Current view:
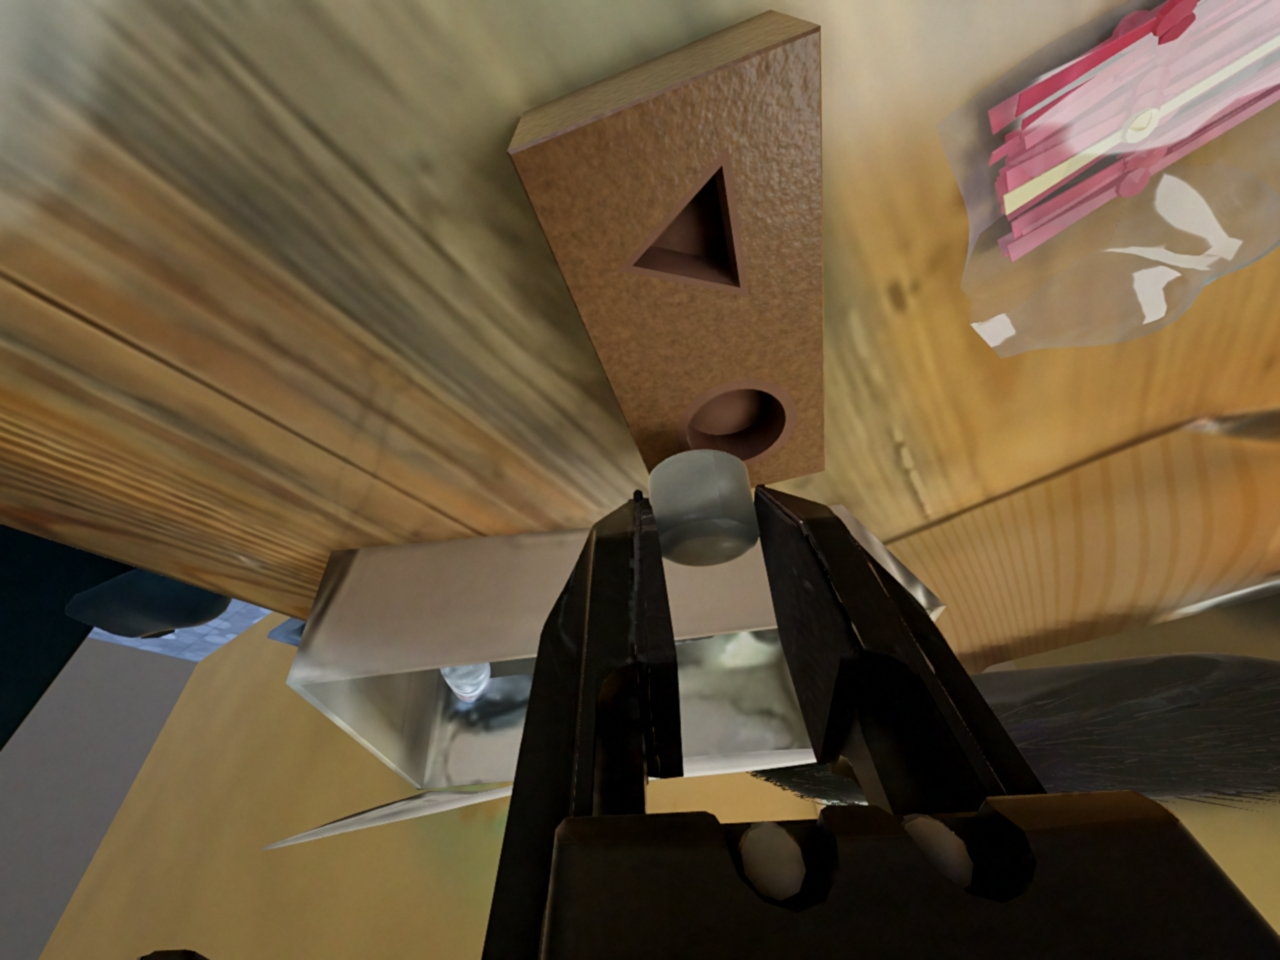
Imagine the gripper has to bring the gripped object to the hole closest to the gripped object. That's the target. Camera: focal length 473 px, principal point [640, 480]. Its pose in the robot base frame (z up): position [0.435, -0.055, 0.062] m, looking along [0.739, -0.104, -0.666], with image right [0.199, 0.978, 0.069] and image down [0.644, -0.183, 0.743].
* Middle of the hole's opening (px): [735, 428]
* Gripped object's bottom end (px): [697, 477]
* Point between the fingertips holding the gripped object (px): [698, 499]
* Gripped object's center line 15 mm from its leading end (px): [705, 538]
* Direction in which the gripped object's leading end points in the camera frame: [-0.04, -0.84, 0.55]
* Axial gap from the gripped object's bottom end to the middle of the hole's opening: 13.2 mm
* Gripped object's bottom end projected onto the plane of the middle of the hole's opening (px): [689, 436]
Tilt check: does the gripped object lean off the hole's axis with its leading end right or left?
Right
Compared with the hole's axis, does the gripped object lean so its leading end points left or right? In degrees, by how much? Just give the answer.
Right, 4.2°
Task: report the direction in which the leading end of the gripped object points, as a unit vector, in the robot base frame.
[-0.14, 0.06, -0.99]
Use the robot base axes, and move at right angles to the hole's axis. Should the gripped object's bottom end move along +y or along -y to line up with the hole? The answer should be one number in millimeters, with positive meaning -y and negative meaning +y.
-11.2
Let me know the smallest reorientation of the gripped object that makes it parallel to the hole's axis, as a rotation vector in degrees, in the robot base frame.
[-4, -8, 0]
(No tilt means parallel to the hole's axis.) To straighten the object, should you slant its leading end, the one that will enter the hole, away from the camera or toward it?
away
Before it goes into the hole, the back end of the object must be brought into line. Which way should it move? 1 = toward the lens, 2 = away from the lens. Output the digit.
1
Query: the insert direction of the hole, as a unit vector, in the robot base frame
[0.00, 0.00, -1.00]
